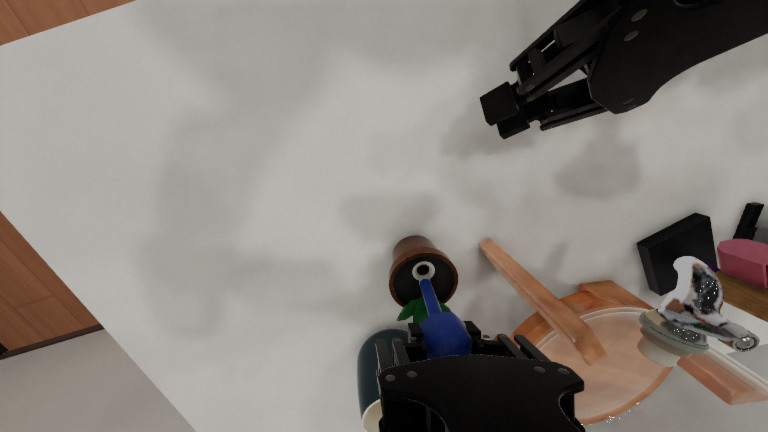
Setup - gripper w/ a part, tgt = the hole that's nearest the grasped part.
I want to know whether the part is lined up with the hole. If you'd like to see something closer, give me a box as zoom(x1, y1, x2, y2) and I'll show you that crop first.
zoom(380, 230, 480, 330)
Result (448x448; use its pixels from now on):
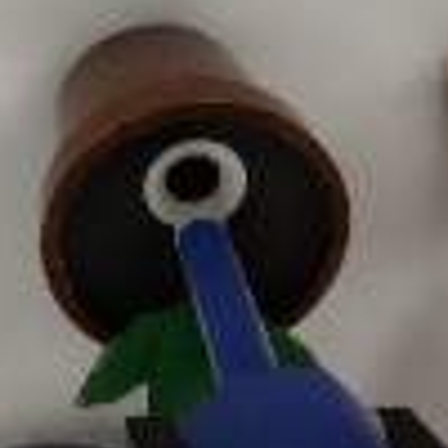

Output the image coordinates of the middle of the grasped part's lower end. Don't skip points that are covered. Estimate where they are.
(195, 220)

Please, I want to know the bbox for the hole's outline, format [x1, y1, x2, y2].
[160, 155, 230, 215]

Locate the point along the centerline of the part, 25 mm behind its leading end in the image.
(220, 293)

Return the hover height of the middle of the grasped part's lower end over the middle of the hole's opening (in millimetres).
3.1

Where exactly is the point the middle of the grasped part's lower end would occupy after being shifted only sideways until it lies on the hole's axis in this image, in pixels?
(198, 193)

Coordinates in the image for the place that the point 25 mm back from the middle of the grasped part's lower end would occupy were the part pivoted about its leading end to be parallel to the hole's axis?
(222, 296)

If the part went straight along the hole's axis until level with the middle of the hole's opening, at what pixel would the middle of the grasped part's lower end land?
(192, 212)

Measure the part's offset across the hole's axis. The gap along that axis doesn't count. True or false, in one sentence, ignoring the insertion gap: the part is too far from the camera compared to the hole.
True, it is too far from the camera.

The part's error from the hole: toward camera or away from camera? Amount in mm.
Away from camera, 6.3 mm.

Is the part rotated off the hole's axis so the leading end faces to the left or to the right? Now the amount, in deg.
0°

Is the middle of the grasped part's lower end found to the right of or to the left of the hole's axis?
left

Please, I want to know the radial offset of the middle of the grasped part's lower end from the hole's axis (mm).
6.7
